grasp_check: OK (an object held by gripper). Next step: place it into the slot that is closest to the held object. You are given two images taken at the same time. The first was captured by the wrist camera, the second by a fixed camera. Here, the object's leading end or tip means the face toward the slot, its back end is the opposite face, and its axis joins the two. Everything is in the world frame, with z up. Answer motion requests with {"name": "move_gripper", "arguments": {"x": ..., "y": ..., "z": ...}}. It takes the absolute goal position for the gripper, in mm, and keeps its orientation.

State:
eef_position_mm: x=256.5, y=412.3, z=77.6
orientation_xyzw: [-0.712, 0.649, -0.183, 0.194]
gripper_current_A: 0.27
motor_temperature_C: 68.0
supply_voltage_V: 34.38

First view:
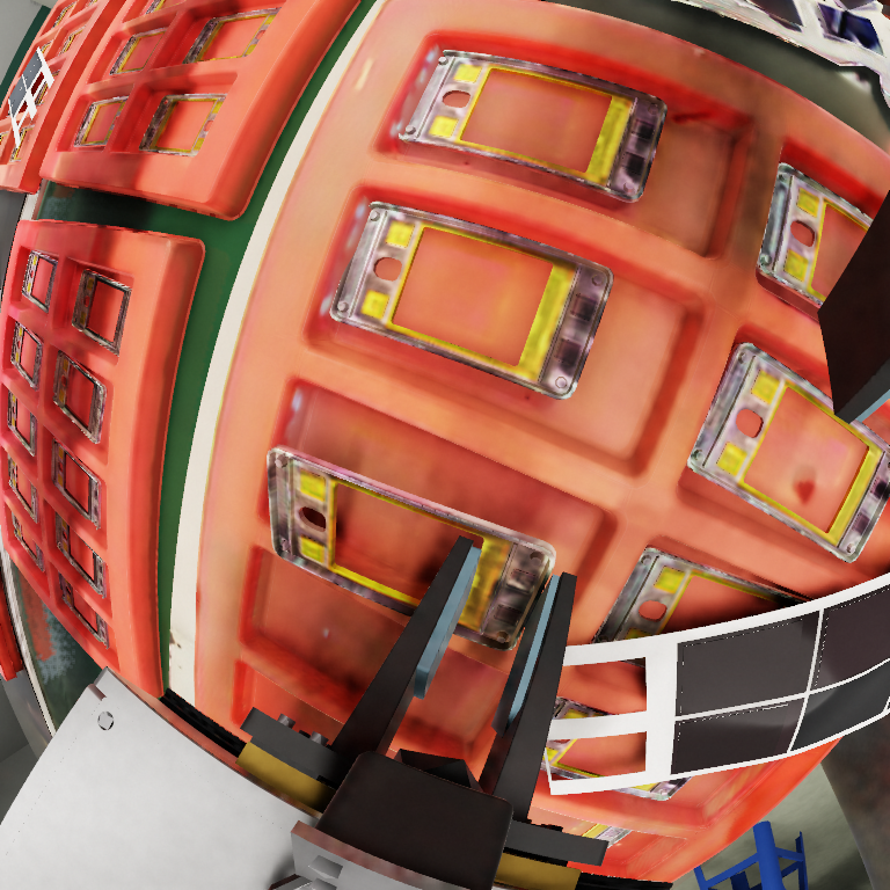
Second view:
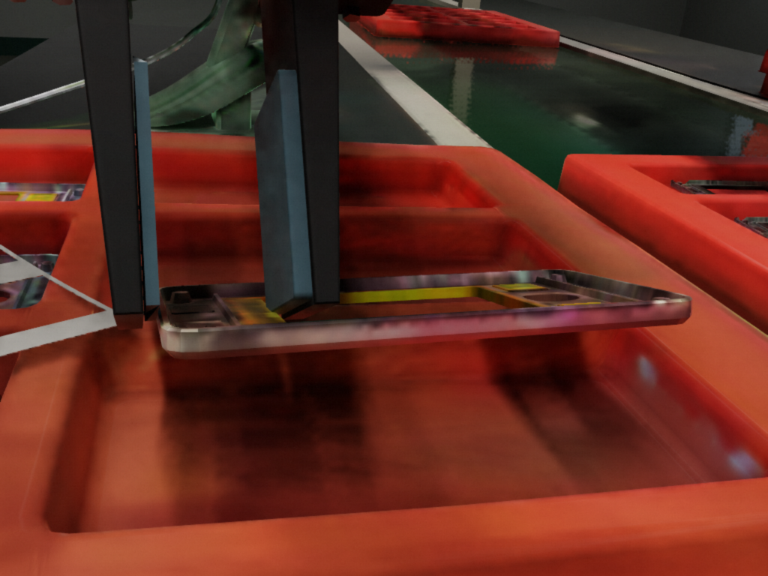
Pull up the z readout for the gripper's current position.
77.6 mm
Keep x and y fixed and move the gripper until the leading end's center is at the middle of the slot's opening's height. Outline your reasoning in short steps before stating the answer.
Now at x=256.5, y=412.3, z=77.6
Move by x=0.0, y=0.0, z=-15.1
x: 256.5 + 0.0 = 256.5
y: 412.3 + 0.0 = 412.3
z: 77.6 - 15.1 = 62.5
So: {"name": "move_gripper", "arguments": {"x": 256.5, "y": 412.3, "z": 62.5}}
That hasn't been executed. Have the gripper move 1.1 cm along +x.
{"name": "move_gripper", "arguments": {"x": 267.5, "y": 412.3, "z": 77.6}}
